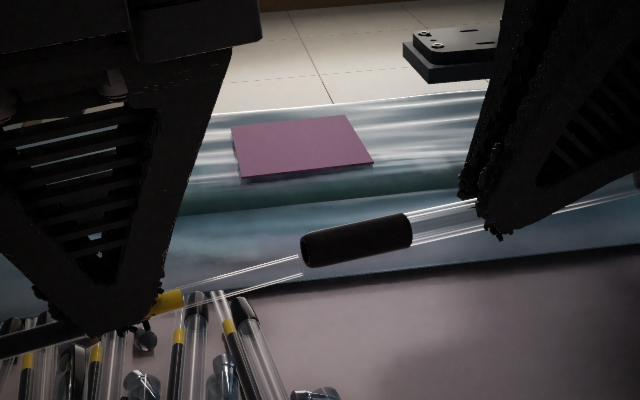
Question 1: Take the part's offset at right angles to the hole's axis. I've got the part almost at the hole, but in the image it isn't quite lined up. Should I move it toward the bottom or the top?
top
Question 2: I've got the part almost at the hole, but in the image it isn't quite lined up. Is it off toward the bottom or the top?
bottom
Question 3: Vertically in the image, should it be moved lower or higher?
Higher
